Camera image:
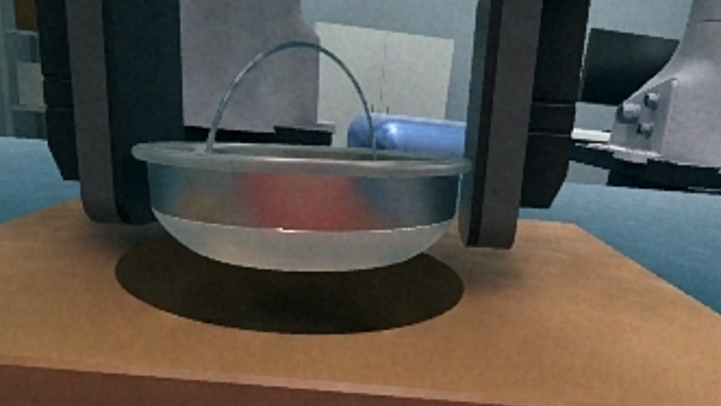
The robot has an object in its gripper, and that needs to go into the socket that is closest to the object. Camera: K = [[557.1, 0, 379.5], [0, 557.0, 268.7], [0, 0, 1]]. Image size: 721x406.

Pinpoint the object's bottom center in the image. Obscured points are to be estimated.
(307, 245)

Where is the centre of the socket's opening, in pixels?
(298, 265)

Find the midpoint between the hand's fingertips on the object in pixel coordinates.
(309, 202)

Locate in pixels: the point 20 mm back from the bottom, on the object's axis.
(309, 120)

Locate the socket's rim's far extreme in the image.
(301, 227)

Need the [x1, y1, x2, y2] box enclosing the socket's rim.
[115, 225, 464, 334]

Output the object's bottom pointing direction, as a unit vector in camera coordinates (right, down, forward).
[-0.05, 0.97, 0.24]

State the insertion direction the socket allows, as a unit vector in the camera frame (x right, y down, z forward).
[-0.10, 0.95, 0.29]

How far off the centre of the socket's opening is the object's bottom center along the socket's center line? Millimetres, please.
2.0 mm

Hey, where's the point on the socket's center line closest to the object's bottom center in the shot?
(299, 253)

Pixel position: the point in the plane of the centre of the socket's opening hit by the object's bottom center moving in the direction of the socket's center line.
(306, 257)

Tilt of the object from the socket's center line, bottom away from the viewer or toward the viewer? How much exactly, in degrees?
Toward, 4°

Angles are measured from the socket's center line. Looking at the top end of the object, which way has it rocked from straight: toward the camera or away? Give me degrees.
Away from the camera, 4°

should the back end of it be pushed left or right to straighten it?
right

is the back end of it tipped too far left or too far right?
left

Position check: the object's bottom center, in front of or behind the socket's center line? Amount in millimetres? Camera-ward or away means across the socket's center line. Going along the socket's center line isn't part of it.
Behind, 4.7 mm

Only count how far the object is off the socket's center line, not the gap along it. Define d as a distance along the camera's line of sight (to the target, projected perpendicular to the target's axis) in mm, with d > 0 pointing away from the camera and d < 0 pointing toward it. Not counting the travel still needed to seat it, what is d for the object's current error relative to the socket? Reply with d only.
4.7
